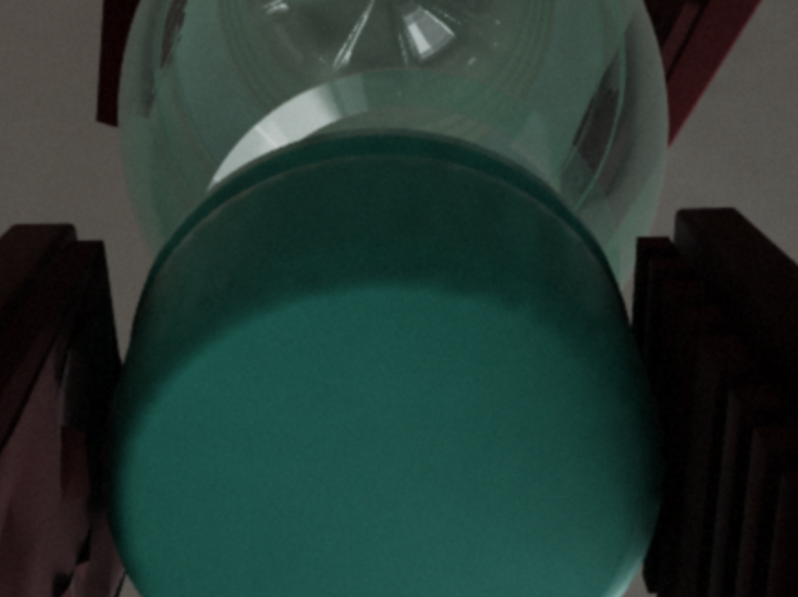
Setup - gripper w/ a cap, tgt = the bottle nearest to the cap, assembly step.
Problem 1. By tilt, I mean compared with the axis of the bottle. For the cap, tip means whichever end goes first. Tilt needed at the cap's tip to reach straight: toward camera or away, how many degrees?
Away, 5°
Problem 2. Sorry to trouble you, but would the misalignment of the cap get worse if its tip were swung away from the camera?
No
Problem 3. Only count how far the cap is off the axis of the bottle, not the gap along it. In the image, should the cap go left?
No
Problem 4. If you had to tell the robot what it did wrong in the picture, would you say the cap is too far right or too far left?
I'd say it's too far left.
